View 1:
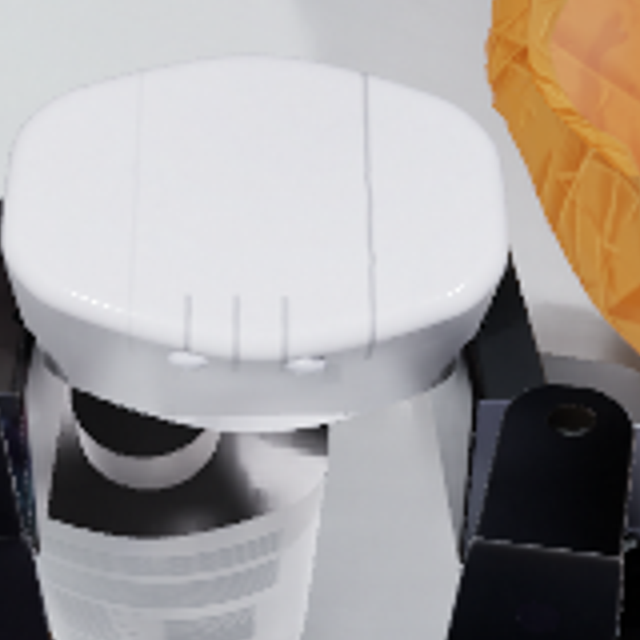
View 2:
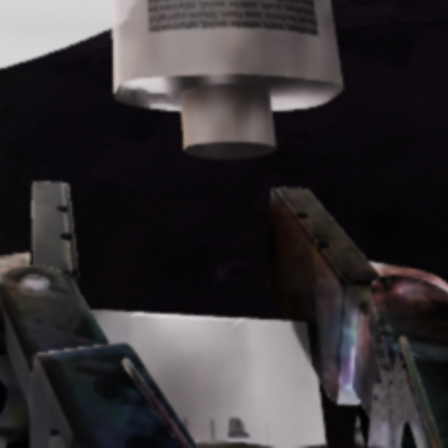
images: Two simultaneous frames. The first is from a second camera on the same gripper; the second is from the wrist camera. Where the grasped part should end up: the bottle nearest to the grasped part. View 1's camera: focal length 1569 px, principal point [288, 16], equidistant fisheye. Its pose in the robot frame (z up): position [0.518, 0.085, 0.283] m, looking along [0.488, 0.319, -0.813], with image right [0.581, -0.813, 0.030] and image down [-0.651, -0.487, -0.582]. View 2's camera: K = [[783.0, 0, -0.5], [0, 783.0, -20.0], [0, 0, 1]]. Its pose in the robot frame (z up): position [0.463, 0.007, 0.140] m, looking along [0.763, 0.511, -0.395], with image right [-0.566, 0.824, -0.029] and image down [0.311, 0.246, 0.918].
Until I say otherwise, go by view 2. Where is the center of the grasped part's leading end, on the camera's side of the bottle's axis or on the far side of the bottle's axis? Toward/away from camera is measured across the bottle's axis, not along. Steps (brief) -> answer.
View 2: leading end at [179, 316], bottle at [229, 150]
View 1: leading end at [250, 288], bottle at [144, 388]
Let g be the gap along the axis, d the offset away from view 2's camera, and s the offset to the right in view 2
s ≈ -11.8 mm
In view 2 it looks 29.8 mm out along the axis: 0.98 g + 0.19 d + 0.01 s = 29.8
In view 1 it looks 8.5 mm out along the axis: 0.38 g + 0.92 d - 0.05 s = 8.5
Solving: g = 31.4 mm, d = -4.4 mm
Answer: camera's side
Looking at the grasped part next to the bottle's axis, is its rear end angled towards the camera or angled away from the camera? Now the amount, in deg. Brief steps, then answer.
If it were straight, the grasped part would be seen about 90° from end-on
It's seen about 88° from end-on
Its rear end leans 90 - 88 = 2° towards the camera, so its leading end points away from the camera
Answer: towards, 2 degrees
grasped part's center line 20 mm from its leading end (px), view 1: [257, 198]
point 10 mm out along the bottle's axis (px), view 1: [139, 355]
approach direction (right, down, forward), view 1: [-0.03, 0.58, 0.81]
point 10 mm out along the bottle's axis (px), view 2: [234, 201]
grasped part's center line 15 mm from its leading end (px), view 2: [182, 408]
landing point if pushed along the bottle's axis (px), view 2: [169, 147]
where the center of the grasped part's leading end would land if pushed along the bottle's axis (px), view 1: [248, 401]
